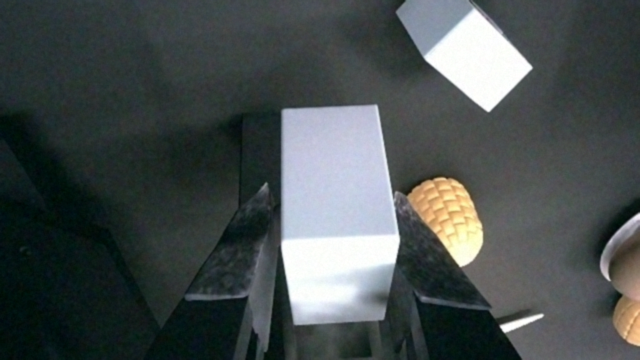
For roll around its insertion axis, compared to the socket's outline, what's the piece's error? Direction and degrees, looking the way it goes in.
Clockwise 3°
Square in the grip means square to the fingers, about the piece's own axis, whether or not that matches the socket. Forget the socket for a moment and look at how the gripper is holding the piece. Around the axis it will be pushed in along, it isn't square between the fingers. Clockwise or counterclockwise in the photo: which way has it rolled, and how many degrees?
counterclockwise, 3 degrees
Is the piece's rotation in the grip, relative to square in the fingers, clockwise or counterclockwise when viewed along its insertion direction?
Counterclockwise
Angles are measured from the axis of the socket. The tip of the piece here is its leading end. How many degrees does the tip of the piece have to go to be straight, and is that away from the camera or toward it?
10°, toward the camera
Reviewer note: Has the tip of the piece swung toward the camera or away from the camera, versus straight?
The tip has swung 10° away from the camera.
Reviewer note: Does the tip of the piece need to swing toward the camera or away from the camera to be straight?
The tip needs to swing 10° toward the camera.
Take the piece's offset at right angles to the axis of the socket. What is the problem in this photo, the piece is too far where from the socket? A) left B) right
A
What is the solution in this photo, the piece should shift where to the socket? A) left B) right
B
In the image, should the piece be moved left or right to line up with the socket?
Right
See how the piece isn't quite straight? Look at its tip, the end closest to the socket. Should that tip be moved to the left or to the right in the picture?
Left
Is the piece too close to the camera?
Yes.
